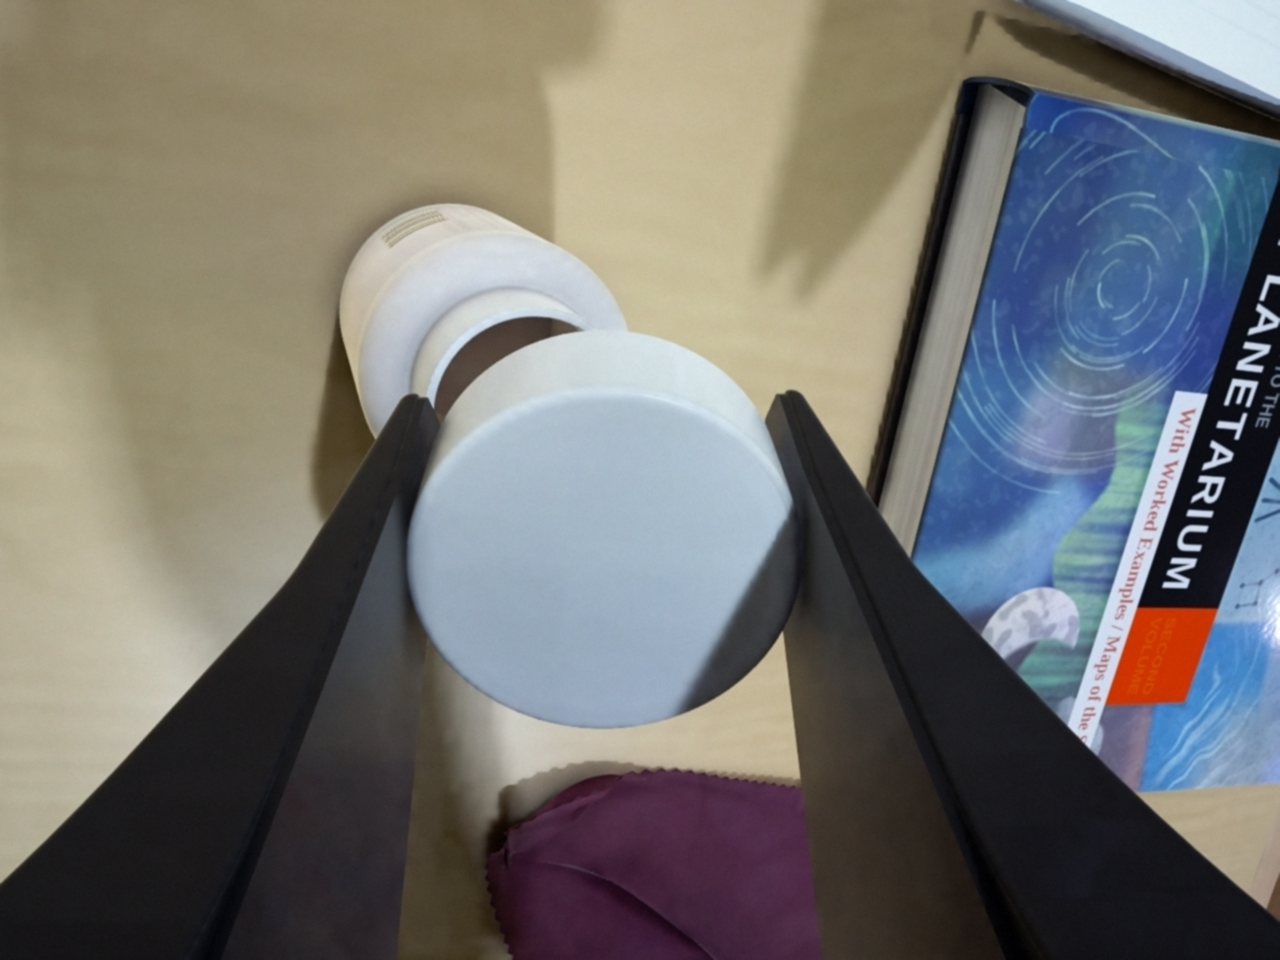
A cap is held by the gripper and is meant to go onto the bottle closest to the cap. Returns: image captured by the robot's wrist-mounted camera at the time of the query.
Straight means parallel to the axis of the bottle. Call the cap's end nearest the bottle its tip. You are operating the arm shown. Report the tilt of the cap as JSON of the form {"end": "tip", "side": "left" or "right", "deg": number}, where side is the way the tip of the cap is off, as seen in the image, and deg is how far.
{"end": "tip", "side": "right", "deg": 15.6}
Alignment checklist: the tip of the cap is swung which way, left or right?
right
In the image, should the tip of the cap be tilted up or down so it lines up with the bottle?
down
